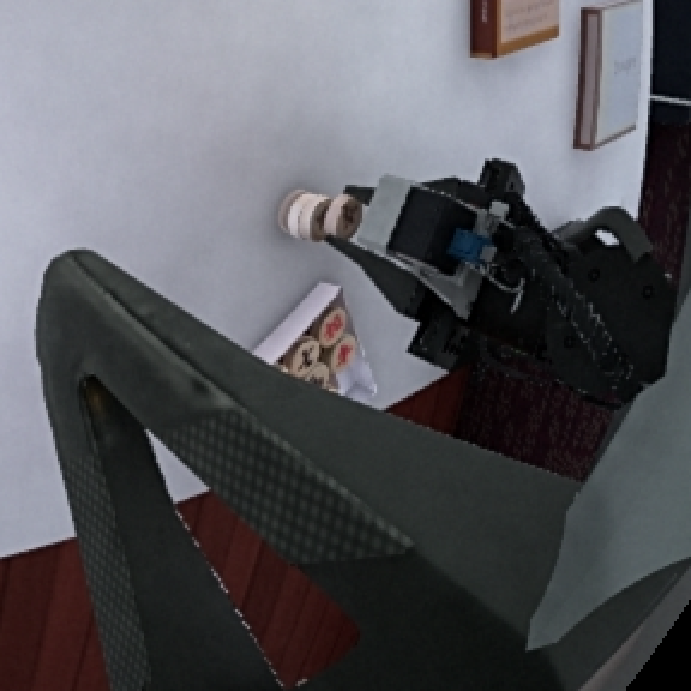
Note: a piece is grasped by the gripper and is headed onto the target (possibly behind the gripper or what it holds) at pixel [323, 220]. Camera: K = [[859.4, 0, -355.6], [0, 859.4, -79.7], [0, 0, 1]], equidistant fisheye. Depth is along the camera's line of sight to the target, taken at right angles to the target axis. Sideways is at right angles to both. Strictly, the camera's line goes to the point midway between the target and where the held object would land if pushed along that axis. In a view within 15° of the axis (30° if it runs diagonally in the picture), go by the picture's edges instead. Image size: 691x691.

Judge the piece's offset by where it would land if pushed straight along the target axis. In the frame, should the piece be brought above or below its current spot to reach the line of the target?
Below
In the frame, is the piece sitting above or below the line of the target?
Above
